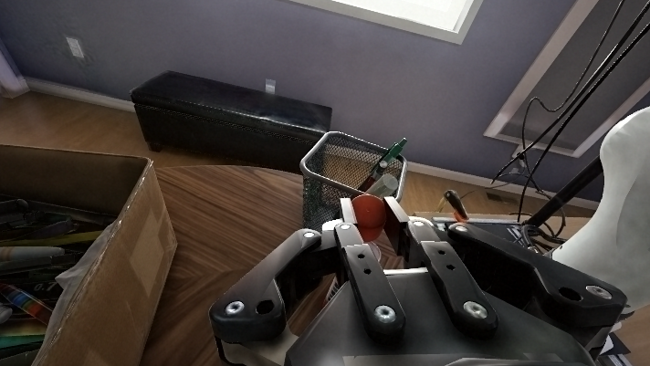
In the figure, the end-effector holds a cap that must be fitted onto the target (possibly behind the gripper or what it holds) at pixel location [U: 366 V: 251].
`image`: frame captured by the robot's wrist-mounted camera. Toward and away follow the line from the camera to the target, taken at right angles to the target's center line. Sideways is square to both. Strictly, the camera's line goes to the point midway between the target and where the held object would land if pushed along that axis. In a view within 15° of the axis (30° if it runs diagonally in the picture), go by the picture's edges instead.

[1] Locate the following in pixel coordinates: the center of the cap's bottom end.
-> [364, 225]
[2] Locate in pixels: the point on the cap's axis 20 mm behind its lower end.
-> [367, 211]
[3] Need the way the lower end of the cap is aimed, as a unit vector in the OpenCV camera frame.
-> [0.00, 0.57, 0.82]
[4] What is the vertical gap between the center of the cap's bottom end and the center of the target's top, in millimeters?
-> 18.7 mm
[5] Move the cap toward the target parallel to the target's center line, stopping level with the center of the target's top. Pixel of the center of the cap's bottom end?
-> [356, 241]
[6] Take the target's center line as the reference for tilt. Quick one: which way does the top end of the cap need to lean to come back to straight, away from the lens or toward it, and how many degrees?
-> Away from the lens, 18°
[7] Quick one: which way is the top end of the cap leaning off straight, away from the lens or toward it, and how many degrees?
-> Toward the lens, 18°
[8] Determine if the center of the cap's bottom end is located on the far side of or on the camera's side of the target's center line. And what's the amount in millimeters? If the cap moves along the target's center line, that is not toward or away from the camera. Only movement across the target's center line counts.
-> Far side, 4.1 mm
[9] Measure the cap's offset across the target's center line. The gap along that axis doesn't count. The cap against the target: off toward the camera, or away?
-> away
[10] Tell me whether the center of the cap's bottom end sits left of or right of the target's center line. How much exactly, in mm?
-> Left, 9.6 mm
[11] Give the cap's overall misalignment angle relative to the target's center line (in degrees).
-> 18°
